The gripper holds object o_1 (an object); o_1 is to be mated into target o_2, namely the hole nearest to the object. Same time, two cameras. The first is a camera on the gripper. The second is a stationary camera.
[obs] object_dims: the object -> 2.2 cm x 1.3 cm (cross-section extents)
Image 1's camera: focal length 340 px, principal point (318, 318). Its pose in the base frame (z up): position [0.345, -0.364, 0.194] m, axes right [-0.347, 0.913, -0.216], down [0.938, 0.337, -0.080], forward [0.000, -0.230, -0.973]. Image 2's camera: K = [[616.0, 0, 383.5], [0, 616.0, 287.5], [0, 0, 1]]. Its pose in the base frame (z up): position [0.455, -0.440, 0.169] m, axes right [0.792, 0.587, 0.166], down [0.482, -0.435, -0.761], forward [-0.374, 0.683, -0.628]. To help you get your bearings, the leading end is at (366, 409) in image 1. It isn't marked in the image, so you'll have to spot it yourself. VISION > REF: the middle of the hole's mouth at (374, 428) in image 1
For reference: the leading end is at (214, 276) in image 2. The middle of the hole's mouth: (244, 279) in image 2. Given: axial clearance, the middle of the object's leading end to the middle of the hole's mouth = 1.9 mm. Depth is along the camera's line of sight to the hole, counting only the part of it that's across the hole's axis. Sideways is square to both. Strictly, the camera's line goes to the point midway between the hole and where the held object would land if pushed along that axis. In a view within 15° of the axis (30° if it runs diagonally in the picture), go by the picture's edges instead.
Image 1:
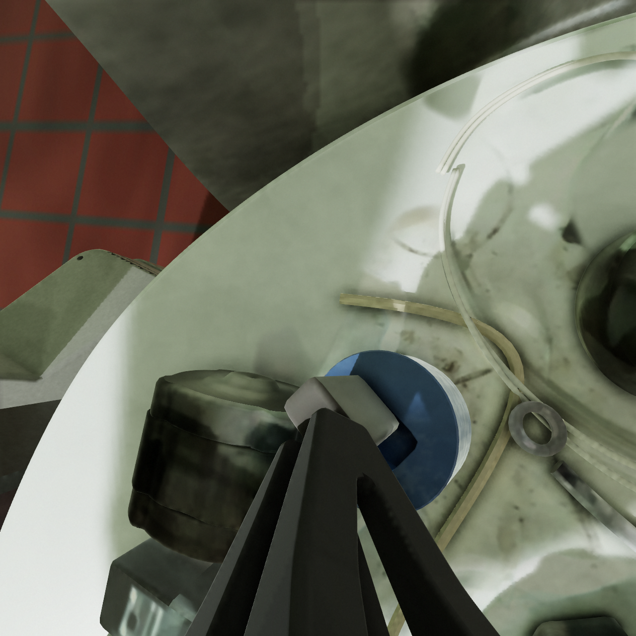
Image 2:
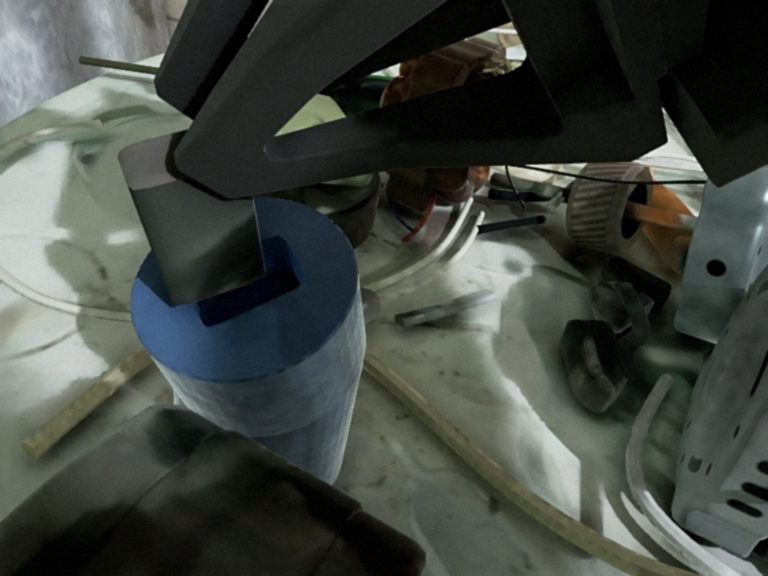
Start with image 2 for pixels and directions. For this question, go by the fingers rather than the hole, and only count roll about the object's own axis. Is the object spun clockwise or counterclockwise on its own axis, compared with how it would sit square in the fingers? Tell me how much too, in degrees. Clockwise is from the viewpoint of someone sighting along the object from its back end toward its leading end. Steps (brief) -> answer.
Across its leading end, its midline runs from (167, 291) to (260, 261)
Square in the fingers, that would run from (166, 285) to (262, 266)
So it's rolled about 10° counterclockwise
Answer: 10 degrees counterclockwise
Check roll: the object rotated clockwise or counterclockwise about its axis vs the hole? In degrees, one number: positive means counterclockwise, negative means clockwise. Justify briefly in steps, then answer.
Across its leading end, its midline runs from (167, 291) to (260, 261)
Matched to the hole, that would run from (168, 293) to (259, 259)
So it's rolled about 3° clockwise
Answer: -3
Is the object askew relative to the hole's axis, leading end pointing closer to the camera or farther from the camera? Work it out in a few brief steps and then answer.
Leading end at (214, 276)
20 mm back along its center line: (198, 214)
If it were straight, that would be at (189, 218)
The difference has a component of 1.9 px farther from the camera
At about 3.48 px/mm, that's 1.9 / 3.48 = 0.5 mm
Its back end leans asin(0.5 / 20) = 1° that way, so its leading end points closer to the camera
Answer: Closer
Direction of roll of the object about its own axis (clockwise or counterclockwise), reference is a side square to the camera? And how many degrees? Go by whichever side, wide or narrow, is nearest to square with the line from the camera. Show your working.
Across its leading end, its midline runs from (167, 291) to (260, 261)
Square to the camera, that would run from (166, 288) to (261, 264)
So it's rolled about 5° counterclockwise
Answer: 5 degrees counterclockwise
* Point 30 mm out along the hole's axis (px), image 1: (332, 438)
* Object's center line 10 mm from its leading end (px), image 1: (356, 412)
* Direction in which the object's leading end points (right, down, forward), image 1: [0.43, 0.14, 0.89]
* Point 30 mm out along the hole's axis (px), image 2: (210, 188)
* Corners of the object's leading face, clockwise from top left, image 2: (160, 271), (251, 243), (269, 280), (174, 312)
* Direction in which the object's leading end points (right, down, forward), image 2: [-0.04, 0.63, 0.78]
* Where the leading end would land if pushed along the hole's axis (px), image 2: (217, 280)
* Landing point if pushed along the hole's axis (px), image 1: (368, 409)
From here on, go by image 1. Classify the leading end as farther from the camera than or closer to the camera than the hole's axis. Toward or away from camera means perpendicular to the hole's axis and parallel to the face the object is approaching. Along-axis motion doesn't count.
Farther
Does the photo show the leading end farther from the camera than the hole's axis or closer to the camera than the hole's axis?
Farther
